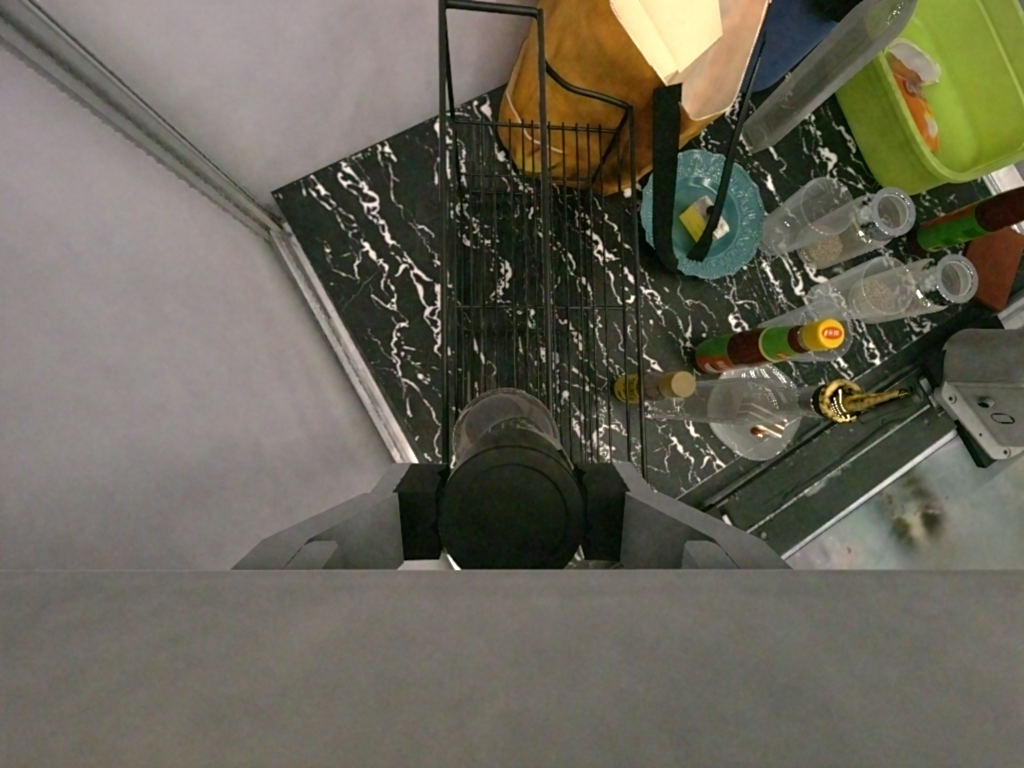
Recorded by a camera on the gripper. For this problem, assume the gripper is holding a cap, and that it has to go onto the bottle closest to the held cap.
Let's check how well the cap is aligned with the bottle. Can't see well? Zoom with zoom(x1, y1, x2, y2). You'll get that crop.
zoom(420, 390, 670, 640)
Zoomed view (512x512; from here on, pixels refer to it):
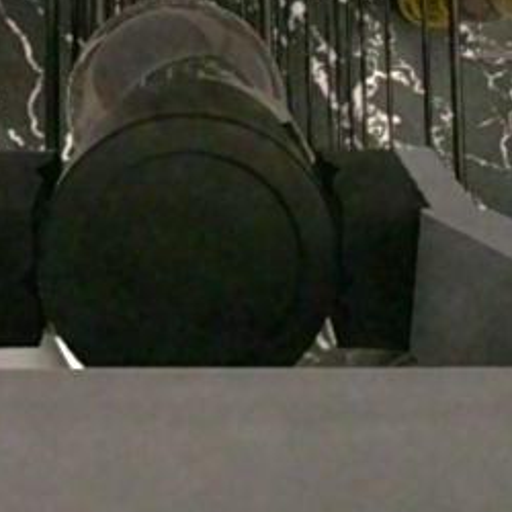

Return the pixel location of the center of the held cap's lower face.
x=188, y=190

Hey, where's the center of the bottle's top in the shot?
x=225, y=179

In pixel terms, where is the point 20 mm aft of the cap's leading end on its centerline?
x=187, y=252

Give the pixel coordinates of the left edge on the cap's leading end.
x=73, y=188

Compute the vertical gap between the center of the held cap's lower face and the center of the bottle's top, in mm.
6.2 mm

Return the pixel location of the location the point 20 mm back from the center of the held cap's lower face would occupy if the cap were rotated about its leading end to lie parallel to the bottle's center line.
x=205, y=233

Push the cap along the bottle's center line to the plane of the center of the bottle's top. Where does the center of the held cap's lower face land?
x=185, y=180

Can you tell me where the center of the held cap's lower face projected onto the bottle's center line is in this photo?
x=231, y=189

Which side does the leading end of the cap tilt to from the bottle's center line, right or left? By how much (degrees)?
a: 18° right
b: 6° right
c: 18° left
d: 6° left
b

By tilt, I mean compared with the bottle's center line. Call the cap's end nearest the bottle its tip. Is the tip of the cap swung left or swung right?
It's swung right.

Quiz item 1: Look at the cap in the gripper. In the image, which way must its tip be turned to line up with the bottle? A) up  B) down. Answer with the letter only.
B

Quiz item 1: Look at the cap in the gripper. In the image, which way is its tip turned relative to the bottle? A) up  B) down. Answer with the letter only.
A

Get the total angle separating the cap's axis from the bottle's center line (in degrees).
8°
